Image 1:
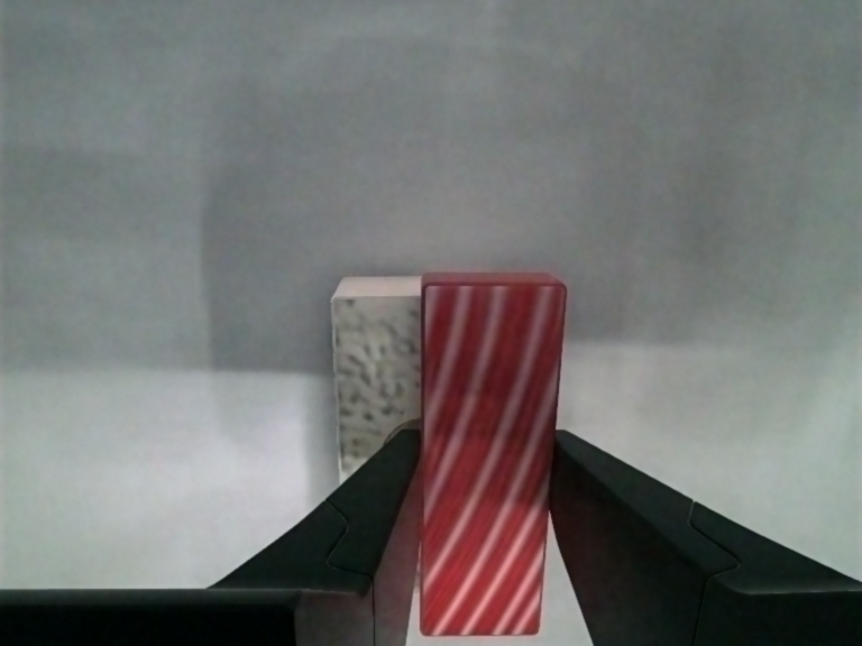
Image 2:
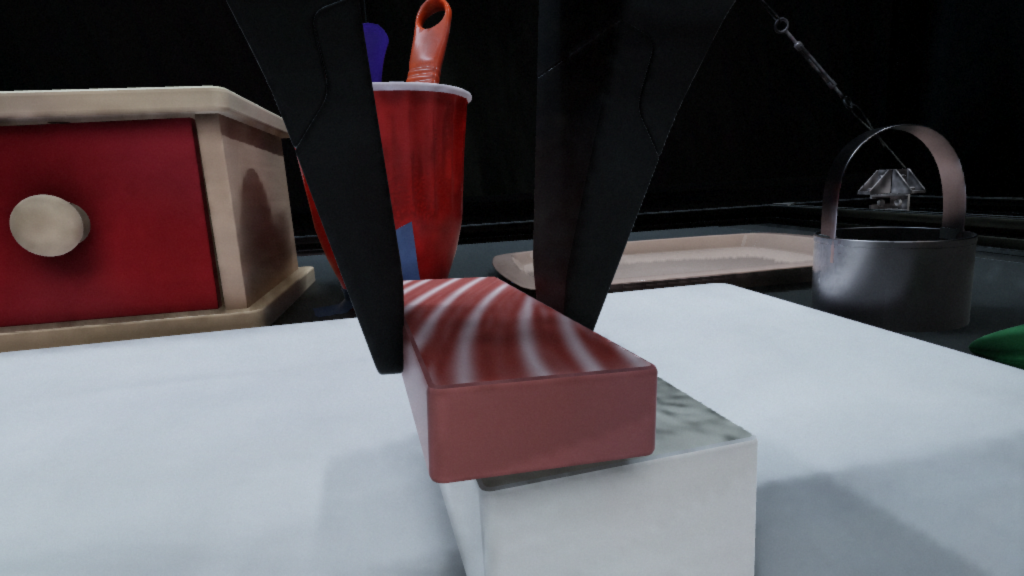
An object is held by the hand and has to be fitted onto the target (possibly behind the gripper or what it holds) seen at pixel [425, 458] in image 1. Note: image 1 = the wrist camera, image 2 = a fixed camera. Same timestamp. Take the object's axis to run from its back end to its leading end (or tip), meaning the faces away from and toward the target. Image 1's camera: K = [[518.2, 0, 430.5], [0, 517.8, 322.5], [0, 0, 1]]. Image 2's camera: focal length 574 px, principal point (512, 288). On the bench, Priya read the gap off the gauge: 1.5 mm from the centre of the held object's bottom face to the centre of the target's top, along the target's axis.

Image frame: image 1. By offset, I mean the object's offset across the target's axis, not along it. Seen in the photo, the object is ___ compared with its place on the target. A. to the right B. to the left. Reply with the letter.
A

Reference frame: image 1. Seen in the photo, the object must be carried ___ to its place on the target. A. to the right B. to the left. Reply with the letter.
B

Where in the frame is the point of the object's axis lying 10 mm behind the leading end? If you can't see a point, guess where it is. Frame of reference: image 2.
(476, 314)

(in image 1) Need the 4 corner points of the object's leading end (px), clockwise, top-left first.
(421, 270), (553, 271), (529, 596), (419, 597)

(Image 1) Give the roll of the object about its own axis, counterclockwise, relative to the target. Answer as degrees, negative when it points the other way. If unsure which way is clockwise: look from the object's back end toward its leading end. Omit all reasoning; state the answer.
0

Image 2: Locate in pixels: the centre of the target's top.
(538, 368)

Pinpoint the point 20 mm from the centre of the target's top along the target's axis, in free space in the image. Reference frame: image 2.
(533, 255)

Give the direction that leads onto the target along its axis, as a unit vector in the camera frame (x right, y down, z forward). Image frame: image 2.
[0.05, 0.98, 0.19]

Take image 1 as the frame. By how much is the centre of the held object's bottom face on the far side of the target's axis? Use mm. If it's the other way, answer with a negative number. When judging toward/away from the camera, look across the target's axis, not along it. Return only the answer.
-0.2

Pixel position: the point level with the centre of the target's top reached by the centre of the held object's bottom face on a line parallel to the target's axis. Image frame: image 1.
(479, 445)

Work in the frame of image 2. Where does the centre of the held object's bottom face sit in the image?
(477, 373)

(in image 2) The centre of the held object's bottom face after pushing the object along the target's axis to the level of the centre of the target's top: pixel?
(478, 382)

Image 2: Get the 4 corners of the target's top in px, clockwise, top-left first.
(413, 332), (565, 314), (763, 431), (479, 486)

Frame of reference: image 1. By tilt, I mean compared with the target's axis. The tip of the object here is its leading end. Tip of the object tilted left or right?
Right

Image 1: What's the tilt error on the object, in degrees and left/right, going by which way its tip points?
3° right

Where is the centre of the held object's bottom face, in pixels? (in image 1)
(480, 449)

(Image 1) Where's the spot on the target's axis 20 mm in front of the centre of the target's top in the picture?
(432, 516)

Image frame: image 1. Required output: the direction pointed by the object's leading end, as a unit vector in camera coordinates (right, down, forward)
[-0.02, -0.27, 0.96]

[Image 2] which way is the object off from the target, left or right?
left
